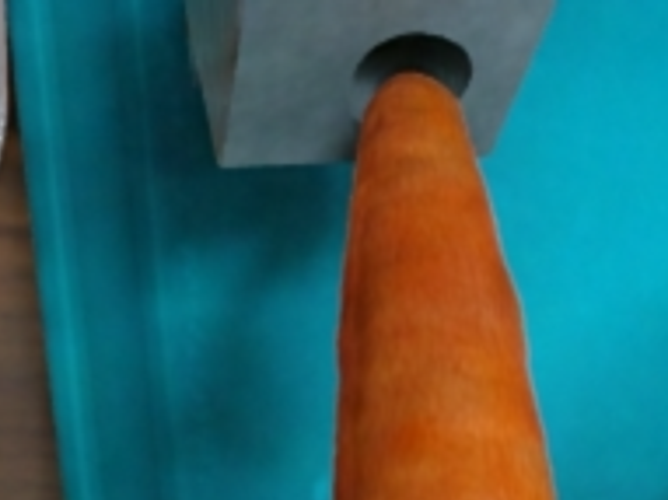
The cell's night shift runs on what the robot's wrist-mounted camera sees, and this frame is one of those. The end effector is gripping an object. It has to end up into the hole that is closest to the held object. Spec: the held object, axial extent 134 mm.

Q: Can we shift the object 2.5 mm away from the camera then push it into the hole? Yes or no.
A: No. Tilt the object's rear end 9° right and 2° away from the camera, pivoting on its leading end. Then make that move, and slide it straight in.
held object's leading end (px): (408, 83)
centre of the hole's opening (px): (409, 82)
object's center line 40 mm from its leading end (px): (430, 441)
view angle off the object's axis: 48°
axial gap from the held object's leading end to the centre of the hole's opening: 2.1 mm
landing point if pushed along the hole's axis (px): (404, 66)
